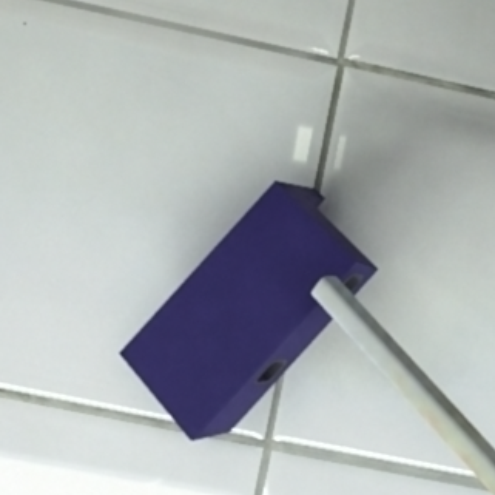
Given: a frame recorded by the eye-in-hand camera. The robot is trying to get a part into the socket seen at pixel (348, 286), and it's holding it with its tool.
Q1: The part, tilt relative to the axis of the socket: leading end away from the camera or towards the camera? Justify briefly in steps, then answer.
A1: Leading end at [324, 285]
30 mm back along its center line: [426, 398]
If it were straight, that would be at [433, 397]
The difference has a component of 2.6 px towards the camera
At about 0.75 px/mm, that's 2.6 / 0.75 = 3.5 mm
Its rear end leans asin(3.5 / 30) = 7° that way, so its leading end points away from the camera
Answer: away
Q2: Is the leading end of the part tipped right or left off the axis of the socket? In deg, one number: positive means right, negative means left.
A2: 2
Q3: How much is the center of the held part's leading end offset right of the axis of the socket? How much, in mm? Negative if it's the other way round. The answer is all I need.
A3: -3.4
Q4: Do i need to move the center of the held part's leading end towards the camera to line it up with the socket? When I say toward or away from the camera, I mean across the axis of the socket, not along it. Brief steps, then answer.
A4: Leading end at [324, 285], socket at [348, 286]
Gap along the axis ≈ 2.7 mm
Pushed straight in, it lands at [315, 276]
Its miss has a component of 30.0 px towards the camera
Scale that way ≈ 1.77 px/mm
Offset = 30.0 / 1.77 = 16.9 mm
Answer: no
